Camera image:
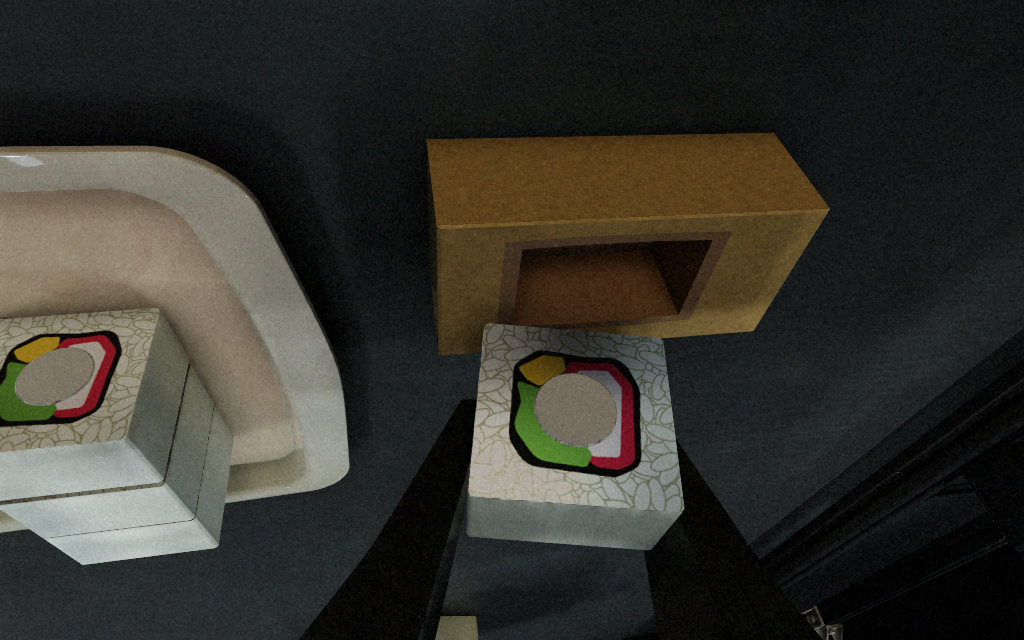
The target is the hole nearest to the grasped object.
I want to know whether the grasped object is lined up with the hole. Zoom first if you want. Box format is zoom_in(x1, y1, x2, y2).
zoom_in(350, 140, 800, 590)
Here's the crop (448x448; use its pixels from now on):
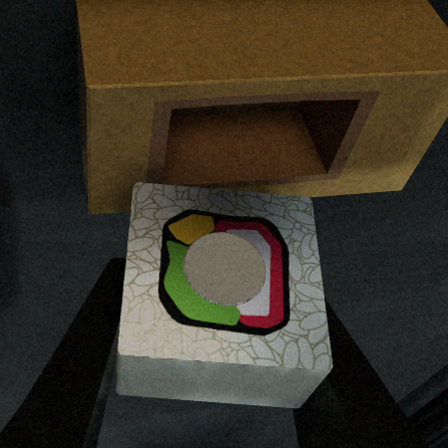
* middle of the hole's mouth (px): (256, 144)
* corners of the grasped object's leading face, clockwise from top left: (133, 181), (312, 196), (287, 249), (130, 235)
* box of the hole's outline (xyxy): [161, 97, 362, 187]
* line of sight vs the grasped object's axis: 56°
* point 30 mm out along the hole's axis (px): (297, 259)
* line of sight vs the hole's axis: 51°
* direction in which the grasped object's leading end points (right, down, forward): [0.05, -0.79, 0.61]
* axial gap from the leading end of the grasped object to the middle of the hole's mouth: 10.3 mm
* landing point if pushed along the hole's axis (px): (206, 181)
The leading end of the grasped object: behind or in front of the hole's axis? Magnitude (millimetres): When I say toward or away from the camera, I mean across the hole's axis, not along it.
behind, 7.8 mm
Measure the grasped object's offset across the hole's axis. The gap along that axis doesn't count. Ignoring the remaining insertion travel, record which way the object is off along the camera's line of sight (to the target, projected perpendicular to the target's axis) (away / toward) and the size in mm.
Away, 7.8 mm
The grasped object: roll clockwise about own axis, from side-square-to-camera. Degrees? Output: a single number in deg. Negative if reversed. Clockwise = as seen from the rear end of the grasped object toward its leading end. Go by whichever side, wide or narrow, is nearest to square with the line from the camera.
9
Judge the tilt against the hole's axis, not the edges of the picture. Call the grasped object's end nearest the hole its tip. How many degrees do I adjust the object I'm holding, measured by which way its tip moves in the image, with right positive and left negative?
-12°
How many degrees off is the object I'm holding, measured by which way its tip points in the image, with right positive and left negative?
12°
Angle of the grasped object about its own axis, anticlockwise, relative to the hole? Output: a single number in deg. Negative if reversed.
1
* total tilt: 12°
